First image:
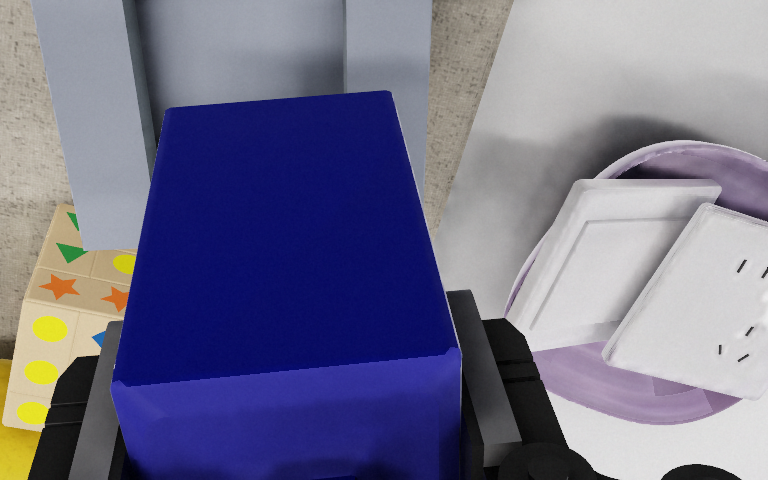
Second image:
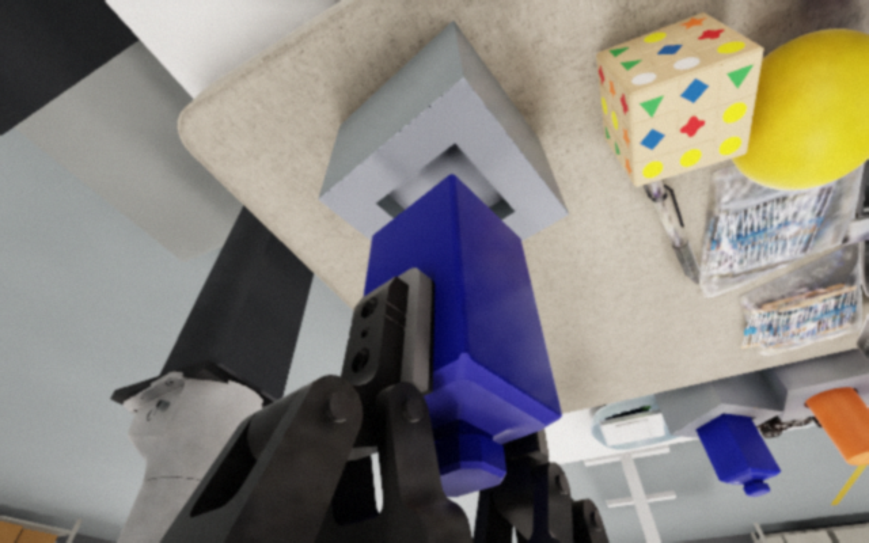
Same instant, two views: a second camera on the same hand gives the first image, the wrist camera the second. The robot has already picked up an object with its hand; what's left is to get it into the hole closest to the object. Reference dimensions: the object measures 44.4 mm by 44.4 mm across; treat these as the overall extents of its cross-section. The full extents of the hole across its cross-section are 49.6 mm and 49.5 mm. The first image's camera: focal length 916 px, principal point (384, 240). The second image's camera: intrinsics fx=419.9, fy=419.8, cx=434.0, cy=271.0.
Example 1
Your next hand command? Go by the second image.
Twist the object 3° clockwise, as seen from its rear end. Move the object 12.2 mm to the far side. Then push it straight in.
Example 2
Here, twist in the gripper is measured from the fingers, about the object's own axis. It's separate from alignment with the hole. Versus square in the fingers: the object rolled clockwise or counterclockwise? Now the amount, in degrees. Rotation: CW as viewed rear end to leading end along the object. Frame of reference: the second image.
1° counterclockwise
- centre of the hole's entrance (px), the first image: (242, 89)
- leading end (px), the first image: (289, 193)
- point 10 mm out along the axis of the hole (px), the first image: (241, 108)
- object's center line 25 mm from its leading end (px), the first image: (293, 264)
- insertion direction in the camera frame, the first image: [-0.10, -0.57, 0.82]
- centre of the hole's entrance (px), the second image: (446, 207)
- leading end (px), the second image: (447, 237)
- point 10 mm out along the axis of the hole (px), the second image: (447, 220)
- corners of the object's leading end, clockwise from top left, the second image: (370, 235), (452, 170), (522, 239), (443, 288)
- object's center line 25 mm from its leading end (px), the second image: (449, 281)
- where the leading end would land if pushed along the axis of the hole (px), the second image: (443, 186)
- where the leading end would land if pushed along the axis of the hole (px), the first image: (288, 114)
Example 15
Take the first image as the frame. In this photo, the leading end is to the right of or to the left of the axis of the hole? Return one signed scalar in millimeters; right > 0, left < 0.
+10.8
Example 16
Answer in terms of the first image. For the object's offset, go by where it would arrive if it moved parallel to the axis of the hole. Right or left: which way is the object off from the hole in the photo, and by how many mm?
Right, 10.8 mm
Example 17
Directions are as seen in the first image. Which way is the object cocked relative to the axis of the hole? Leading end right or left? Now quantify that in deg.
1° left
